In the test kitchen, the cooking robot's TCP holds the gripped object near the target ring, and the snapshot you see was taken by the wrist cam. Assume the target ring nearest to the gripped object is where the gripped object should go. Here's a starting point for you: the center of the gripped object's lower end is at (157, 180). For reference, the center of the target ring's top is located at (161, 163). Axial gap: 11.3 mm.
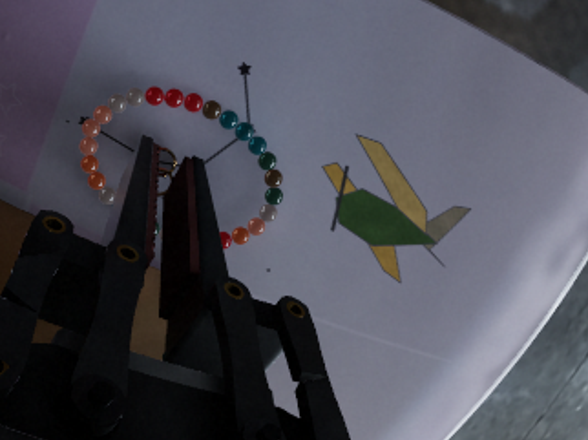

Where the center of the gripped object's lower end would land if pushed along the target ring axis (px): (160, 171)
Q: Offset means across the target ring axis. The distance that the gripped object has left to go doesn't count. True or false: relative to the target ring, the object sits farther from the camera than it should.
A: True
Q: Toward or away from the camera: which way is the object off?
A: Away from the camera
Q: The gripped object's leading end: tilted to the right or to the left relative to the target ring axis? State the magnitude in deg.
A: Hard to tell from this view: probably between 39° left and 4° right. A closer look or another angle would help.
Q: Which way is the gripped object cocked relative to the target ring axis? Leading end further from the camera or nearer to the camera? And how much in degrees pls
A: Unclear from this view: probably between 20° nearer and 23° further. A closer look or another angle would help.
